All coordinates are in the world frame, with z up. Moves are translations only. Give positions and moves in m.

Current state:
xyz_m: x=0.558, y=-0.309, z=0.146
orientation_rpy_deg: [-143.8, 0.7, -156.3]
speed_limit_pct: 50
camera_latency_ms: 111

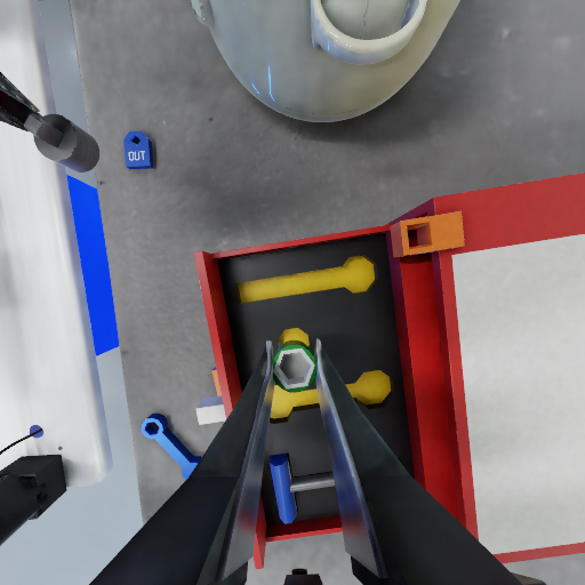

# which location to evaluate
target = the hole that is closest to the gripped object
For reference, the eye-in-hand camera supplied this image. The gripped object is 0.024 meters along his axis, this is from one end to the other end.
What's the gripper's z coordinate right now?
0.146

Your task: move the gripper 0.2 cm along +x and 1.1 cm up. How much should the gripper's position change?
x=0.002, y=0.000, z=0.011

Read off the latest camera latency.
111 ms
